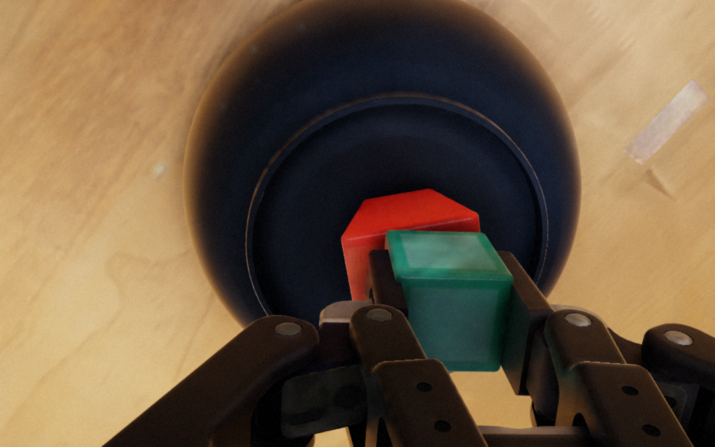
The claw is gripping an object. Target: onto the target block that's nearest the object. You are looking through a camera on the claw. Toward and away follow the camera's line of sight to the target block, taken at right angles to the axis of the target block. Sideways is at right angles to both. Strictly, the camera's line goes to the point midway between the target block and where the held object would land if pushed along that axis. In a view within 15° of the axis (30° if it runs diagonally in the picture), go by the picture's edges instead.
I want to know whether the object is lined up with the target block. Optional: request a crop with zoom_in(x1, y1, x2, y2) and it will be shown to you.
zoom_in(280, 140, 560, 420)
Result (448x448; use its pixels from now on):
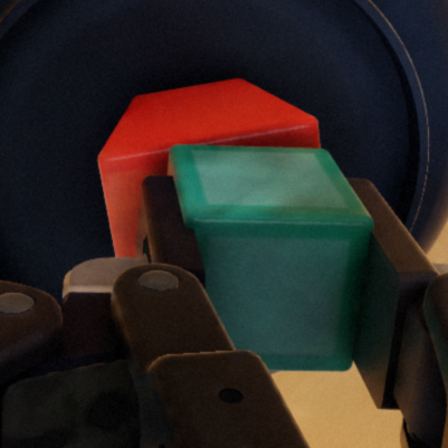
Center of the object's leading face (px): (242, 214)
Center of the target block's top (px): (221, 232)
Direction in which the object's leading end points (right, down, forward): [-0.05, -0.35, 0.93]
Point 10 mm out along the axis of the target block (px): (230, 258)
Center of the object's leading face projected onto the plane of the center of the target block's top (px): (240, 209)
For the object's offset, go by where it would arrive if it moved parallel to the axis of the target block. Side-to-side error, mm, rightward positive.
4.7 mm
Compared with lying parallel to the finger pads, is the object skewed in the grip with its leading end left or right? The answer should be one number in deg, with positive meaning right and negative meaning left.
0.4
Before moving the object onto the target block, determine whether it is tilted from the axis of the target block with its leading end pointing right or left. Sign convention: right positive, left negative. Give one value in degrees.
0.7
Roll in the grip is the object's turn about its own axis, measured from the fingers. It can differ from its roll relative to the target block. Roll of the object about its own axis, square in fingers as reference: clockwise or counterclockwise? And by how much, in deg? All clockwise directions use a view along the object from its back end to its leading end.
Counterclockwise, 0.7°
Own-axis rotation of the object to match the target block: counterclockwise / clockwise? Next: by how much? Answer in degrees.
Counterclockwise, 12.0°
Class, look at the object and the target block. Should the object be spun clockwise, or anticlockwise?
anticlockwise
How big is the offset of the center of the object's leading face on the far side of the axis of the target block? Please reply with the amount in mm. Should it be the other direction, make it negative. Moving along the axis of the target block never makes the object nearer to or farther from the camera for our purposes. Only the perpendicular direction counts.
-3.1
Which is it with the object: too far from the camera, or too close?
Too close to the camera, 3.1 mm.
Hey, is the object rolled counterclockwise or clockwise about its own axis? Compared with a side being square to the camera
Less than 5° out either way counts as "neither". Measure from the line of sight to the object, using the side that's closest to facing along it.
Clockwise
